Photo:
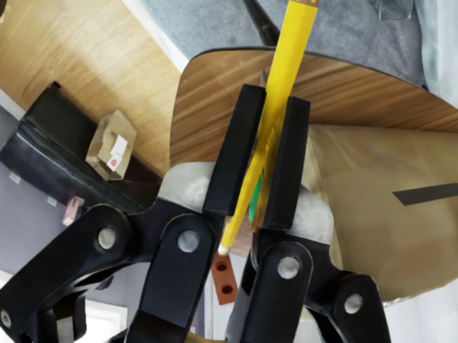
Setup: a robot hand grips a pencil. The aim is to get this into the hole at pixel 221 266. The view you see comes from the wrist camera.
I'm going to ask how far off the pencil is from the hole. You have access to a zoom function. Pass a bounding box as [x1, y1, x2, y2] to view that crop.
[170, 200, 270, 300]
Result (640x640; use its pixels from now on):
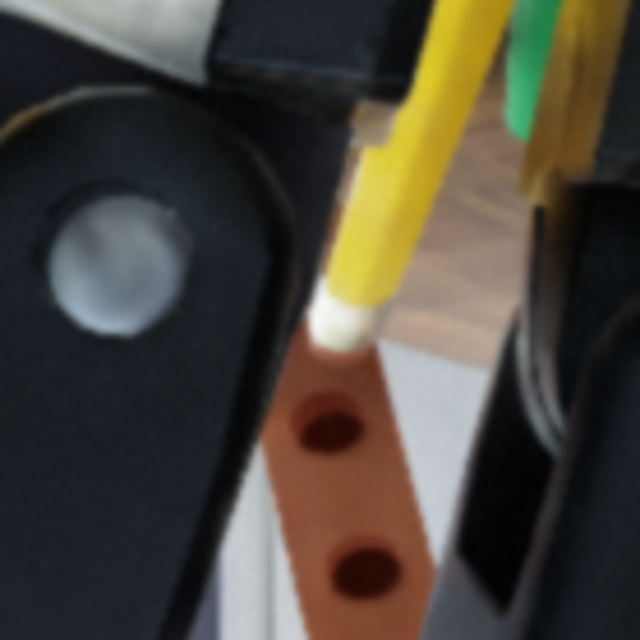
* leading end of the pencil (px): (339, 341)
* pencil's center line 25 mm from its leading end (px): (371, 250)
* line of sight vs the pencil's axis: 21°
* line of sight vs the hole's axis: 13°
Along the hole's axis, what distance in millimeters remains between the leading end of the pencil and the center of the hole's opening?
Hard to tell when looking along the axis: probably 3 to 21 mm. A look from the side would settle it.
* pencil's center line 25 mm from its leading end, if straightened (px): (320, 270)
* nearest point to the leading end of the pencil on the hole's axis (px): (319, 400)
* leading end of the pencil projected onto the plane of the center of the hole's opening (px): (346, 367)
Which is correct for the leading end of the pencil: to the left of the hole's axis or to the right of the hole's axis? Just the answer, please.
right
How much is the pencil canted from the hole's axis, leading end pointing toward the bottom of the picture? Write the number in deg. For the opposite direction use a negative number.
5
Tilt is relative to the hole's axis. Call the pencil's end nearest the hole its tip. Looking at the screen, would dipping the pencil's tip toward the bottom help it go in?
No
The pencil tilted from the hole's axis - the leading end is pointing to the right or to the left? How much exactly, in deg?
11° left
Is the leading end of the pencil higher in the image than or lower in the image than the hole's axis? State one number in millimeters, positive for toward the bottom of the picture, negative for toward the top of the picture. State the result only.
-6.7
